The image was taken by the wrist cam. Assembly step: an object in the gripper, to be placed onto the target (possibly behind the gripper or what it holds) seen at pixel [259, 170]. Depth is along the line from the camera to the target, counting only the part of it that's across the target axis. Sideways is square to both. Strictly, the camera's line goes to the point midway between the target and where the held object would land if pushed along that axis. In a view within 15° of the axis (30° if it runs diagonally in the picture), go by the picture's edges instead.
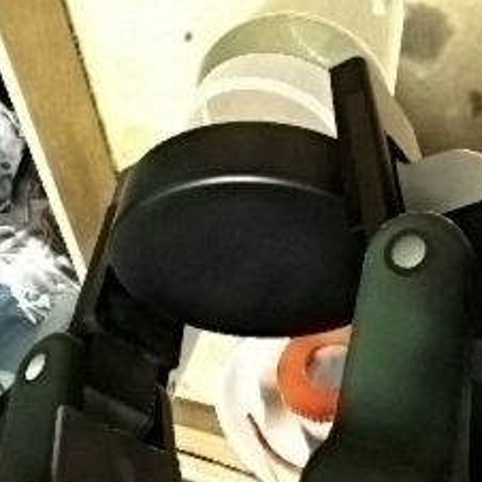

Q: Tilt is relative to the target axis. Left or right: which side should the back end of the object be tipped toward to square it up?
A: Left
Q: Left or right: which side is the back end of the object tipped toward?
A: Right
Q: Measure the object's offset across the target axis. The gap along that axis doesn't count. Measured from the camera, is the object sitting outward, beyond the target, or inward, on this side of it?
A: Outward
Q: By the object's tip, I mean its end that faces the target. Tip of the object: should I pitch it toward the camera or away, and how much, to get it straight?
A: Away, 9°
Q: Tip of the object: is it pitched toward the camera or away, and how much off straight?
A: Toward, 9°
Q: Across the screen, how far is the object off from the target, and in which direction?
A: 4 mm to the right
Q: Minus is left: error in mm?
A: 4 mm
